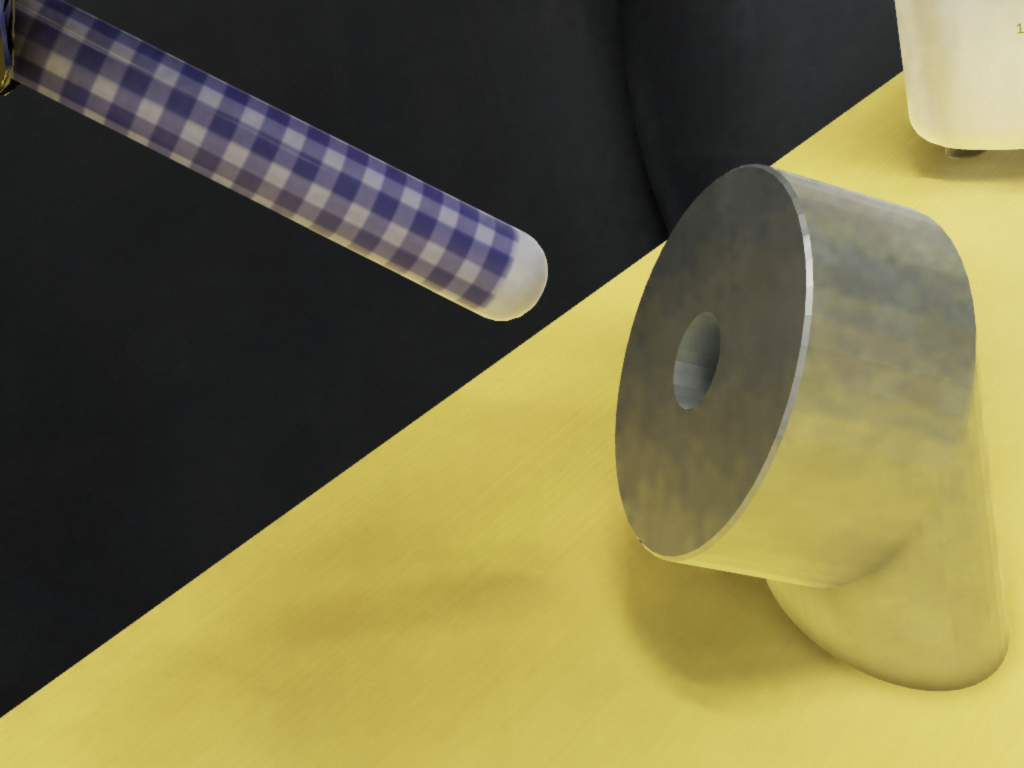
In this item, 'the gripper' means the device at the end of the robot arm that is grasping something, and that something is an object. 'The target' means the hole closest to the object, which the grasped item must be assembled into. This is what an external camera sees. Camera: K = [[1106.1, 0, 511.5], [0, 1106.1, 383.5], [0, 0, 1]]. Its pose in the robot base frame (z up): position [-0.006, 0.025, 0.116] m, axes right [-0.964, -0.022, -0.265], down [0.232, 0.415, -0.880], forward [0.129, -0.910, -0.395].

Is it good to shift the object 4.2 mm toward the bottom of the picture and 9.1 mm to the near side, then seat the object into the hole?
No. Tilt the object's tail end 13 degrees toward the bottom of the picture and 4 degrees to the far side, pivoting on its leading end. Then make that move, and slide it straight in.
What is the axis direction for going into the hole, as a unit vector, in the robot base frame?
[-0.82, -0.18, -0.54]
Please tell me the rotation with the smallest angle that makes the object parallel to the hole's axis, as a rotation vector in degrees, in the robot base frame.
[-2, 13, -1]
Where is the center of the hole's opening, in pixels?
(696, 360)
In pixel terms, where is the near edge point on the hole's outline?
(717, 366)
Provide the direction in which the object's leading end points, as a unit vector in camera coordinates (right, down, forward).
[0.84, 0.41, 0.35]
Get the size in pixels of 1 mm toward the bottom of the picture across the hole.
6.8
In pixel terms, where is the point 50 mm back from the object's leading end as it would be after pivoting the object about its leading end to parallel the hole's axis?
(196, 209)
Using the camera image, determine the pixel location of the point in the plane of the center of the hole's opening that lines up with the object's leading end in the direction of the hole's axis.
(678, 327)
